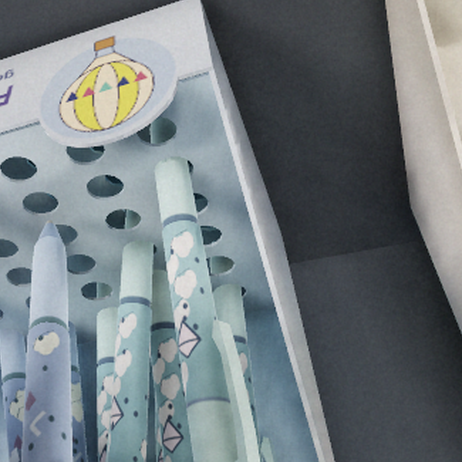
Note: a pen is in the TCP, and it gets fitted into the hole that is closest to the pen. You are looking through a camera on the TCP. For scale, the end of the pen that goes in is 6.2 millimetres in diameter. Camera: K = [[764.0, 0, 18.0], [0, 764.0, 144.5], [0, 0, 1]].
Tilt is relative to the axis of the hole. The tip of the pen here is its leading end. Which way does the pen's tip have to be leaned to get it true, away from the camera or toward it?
Toward

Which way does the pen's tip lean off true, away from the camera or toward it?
Away

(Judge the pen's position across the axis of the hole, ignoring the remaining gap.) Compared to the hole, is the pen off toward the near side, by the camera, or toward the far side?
Toward the far side, 2.6 mm.

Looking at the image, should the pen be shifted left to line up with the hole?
Yes

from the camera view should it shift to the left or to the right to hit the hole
to the left
